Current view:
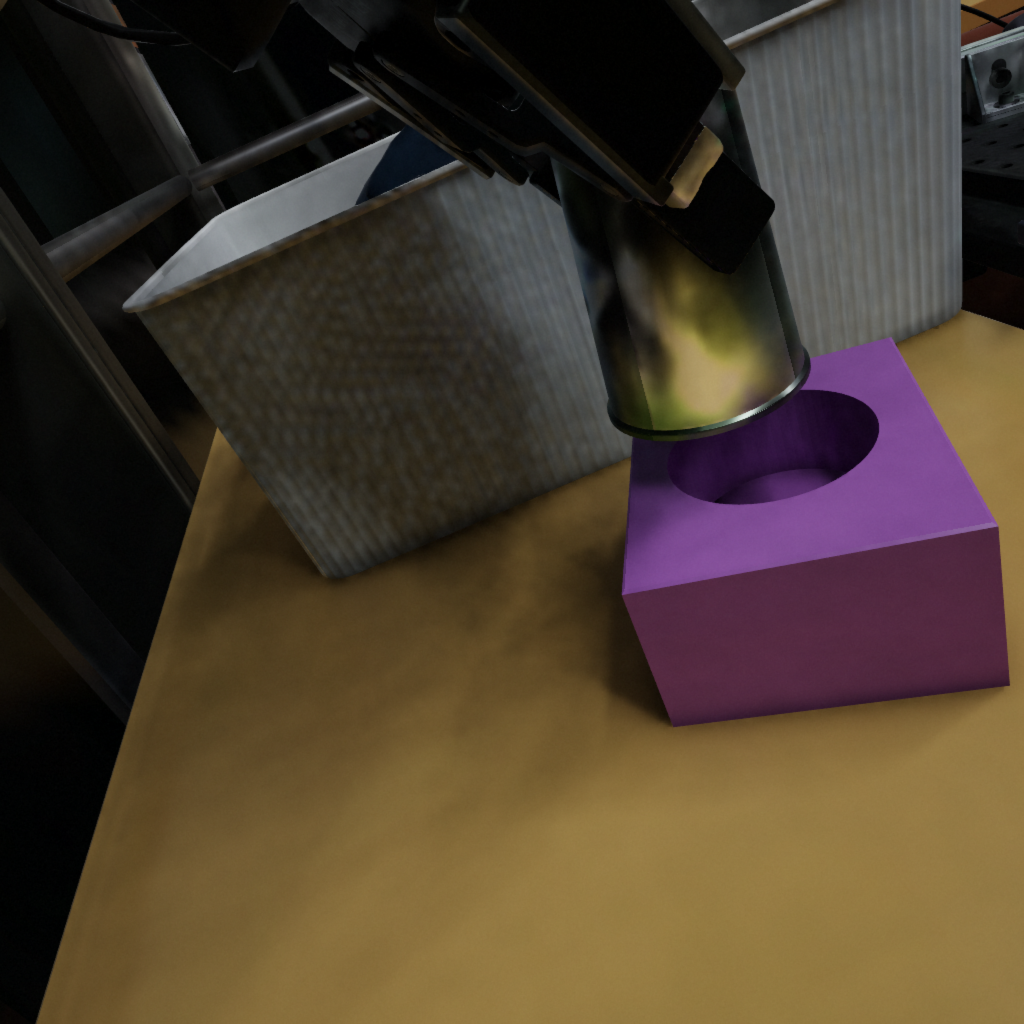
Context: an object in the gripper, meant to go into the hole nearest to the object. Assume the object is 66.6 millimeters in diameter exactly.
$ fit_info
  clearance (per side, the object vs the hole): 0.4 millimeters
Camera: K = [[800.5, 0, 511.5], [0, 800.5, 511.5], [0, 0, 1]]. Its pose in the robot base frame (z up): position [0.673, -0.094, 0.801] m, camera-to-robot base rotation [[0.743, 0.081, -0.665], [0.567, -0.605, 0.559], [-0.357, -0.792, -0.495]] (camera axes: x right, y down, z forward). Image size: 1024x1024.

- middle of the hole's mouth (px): (767, 442)
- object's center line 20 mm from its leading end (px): (691, 331)
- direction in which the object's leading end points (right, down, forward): [0.34, 0.79, 0.51]
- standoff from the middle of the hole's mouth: 22 mm
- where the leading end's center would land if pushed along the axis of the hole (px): (720, 439)
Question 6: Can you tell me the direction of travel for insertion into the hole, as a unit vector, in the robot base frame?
[0.00, 0.00, -1.00]
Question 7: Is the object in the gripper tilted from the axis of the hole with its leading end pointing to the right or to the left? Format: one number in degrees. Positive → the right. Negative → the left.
-1
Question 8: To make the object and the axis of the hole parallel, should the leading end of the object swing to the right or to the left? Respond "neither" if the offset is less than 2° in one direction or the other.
neither
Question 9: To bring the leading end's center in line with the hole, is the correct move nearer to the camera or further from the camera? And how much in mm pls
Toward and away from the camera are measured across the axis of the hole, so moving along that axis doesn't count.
10 mm nearer
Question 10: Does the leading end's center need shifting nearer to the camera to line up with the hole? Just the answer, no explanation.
yes
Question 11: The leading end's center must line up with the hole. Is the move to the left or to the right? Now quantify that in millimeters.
15 mm right
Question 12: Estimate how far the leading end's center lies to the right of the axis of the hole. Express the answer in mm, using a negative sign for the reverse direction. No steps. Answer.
-15
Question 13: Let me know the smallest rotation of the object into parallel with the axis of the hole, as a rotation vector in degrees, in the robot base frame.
[0, -1, 0]
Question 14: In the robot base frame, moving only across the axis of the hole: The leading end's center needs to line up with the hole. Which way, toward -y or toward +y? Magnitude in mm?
1 mm -y
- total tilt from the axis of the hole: 1°
